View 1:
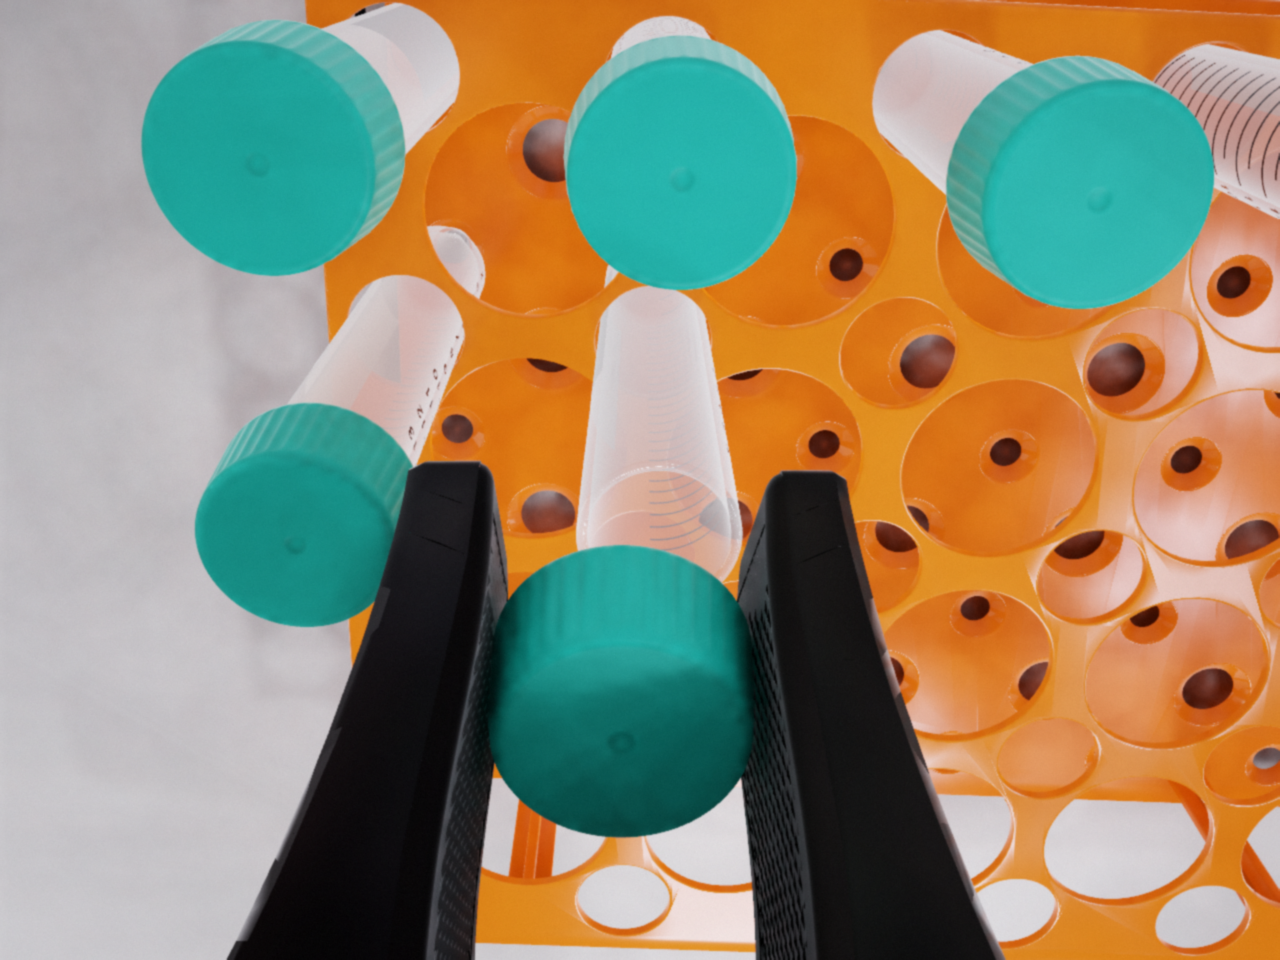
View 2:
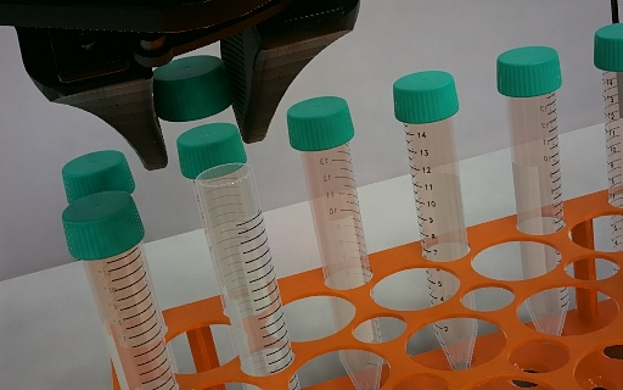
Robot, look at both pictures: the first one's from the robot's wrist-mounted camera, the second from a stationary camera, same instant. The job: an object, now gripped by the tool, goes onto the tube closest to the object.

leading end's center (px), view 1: [622, 652]
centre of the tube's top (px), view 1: [659, 536]
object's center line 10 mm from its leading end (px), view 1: [621, 733]
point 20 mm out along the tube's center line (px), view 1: [662, 649]
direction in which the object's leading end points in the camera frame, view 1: [0.00, -0.48, 0.88]
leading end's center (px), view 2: [195, 106]
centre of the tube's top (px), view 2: [224, 174]
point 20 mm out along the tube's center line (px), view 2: [208, 107]
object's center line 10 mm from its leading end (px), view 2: [187, 71]
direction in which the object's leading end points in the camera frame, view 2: [0.15, 0.88, 0.45]
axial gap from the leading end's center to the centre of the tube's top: 21.1 mm
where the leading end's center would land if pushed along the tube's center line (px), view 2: [212, 177]
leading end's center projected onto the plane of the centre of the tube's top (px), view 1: [625, 532]
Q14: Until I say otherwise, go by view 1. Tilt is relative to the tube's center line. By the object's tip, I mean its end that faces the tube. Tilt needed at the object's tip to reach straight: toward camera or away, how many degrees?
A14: Away, 3°
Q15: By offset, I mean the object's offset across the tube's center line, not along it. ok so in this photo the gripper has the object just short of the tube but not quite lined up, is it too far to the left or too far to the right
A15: too far to the left
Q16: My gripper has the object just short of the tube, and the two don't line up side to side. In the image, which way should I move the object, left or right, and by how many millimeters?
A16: Right, 3.3 mm
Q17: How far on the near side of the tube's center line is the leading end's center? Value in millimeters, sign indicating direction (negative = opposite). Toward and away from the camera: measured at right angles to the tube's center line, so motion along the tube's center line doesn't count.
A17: 0.4
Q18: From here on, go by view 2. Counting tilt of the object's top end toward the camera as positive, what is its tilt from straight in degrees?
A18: 3°
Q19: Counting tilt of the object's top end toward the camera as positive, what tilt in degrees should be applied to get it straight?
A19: -3°
